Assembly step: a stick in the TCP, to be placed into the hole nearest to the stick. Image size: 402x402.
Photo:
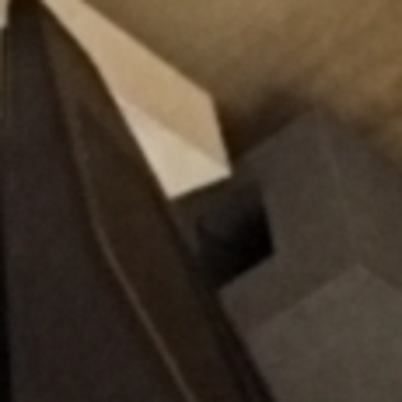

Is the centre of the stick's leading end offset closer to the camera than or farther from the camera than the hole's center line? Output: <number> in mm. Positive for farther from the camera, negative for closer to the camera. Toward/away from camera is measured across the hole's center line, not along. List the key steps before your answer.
Leading end at (183, 148), hole at (232, 235)
Gap along the axis ≈ 10.9 mm
Pushed straight in, it lands at (246, 190)
Its miss has a component of 9.5 px farther from the camera
Scale that way ≈ 5.88 px/mm
Offset = 9.5 / 5.88 = 1.6 mm
Final answer: 1.6
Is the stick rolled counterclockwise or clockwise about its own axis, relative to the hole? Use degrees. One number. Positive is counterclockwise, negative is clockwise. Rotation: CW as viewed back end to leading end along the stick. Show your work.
Across its leading end, its midline runs from (146, 163) to (221, 134)
Matched to the hole, that would run from (147, 166) to (220, 130)
So it's rolled about 5° clockwise
Final answer: -5
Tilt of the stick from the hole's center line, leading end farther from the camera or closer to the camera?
Farther
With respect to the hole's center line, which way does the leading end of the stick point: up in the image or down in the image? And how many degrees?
0°
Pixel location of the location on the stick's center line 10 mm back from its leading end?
(145, 123)
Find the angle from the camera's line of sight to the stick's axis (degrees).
29
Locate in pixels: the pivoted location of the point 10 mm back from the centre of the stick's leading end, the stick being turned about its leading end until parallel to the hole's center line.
(123, 109)
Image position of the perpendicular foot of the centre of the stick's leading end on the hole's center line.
(169, 195)
